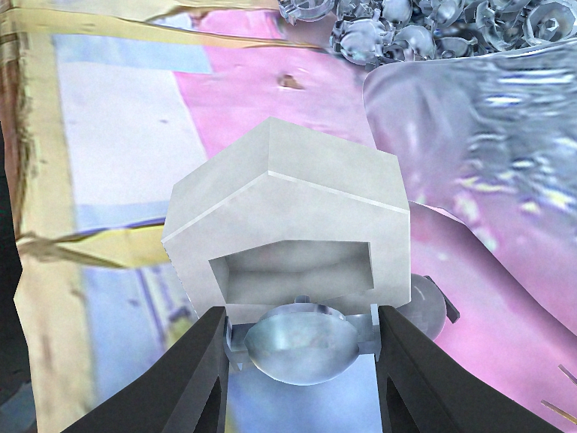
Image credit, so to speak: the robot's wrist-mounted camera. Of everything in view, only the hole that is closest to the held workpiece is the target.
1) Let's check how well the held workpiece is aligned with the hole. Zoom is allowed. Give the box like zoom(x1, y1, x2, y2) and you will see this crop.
zoom(110, 113, 430, 433)
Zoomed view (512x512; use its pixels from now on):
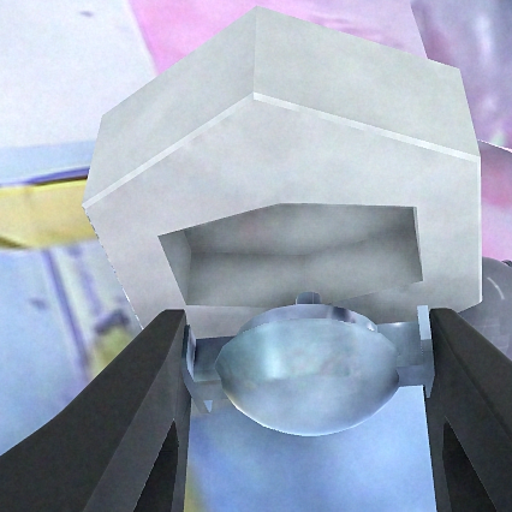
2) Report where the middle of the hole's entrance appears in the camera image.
(294, 259)
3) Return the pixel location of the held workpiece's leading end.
(308, 298)
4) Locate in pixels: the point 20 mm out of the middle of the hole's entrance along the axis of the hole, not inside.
(295, 389)
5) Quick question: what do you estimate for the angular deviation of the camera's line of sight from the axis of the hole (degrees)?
50°
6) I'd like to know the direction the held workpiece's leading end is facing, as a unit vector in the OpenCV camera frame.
[0.01, -0.73, 0.68]
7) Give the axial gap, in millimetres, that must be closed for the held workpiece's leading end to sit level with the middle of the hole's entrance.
2.0 mm
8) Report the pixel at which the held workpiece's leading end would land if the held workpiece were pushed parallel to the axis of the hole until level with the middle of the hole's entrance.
(308, 287)
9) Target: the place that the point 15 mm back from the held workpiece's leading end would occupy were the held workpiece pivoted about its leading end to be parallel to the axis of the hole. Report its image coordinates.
(311, 394)
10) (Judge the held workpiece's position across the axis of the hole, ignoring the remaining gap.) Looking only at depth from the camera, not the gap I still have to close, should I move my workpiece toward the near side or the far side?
Toward the near side.
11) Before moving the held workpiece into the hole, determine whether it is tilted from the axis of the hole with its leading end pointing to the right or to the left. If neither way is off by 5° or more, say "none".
none
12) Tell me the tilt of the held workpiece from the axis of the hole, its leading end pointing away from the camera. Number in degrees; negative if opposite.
-3
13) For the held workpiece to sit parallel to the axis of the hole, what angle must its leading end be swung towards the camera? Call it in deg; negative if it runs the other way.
-3
